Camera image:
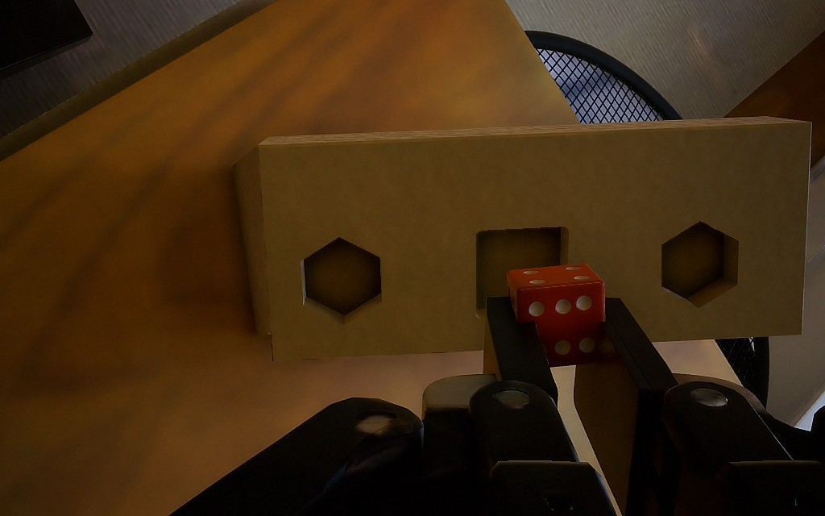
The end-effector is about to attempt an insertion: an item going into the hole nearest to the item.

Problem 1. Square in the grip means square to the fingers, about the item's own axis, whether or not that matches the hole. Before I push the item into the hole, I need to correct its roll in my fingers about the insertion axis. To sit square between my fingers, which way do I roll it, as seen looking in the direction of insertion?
Clockwise
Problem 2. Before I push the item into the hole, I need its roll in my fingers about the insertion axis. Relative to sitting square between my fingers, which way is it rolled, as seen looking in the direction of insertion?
Counterclockwise
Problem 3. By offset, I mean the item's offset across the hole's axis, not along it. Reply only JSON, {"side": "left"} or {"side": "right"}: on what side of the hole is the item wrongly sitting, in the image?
{"side": "left"}
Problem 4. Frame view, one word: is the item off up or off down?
up
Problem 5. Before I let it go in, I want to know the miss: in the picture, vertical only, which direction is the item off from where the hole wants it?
Up
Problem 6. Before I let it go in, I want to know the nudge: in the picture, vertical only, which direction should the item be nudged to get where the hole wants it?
Down
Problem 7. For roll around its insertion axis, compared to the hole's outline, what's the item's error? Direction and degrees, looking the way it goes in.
Counterclockwise 3°
